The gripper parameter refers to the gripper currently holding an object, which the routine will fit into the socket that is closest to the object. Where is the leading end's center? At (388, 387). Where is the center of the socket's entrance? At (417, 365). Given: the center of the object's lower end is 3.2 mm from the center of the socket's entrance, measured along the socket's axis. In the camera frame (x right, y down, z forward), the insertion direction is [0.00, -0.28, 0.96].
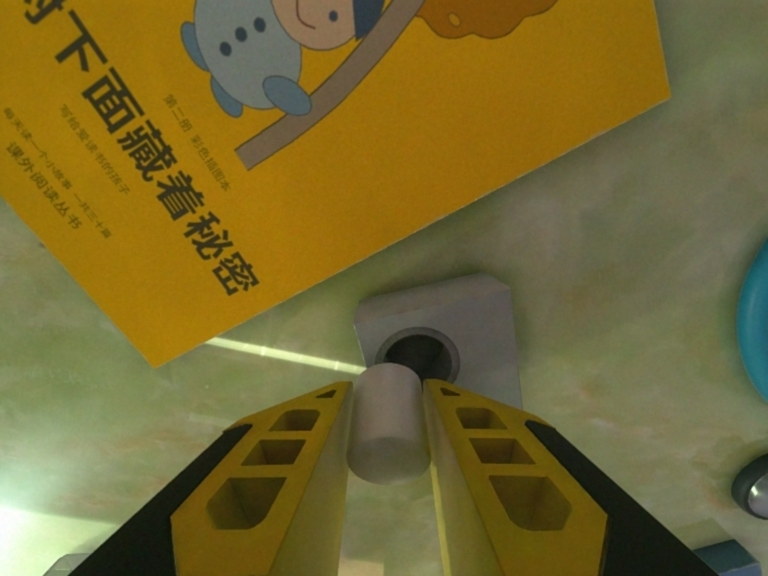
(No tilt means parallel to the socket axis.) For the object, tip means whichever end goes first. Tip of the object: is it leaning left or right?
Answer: Right.
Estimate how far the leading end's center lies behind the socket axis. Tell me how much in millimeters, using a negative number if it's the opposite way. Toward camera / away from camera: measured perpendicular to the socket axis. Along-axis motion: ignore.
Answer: +6
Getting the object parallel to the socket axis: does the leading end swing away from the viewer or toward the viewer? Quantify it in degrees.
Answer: away, 11°
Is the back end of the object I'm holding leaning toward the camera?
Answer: No.
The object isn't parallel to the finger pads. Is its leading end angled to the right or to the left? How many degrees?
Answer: 0°
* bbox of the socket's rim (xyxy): [382, 334, 452, 395]
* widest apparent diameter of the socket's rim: 70 px
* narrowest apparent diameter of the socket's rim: 60 px
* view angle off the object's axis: 49°
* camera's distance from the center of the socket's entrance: 10.0 cm
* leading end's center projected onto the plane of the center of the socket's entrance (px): (388, 382)
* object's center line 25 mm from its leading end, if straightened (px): (389, 447)
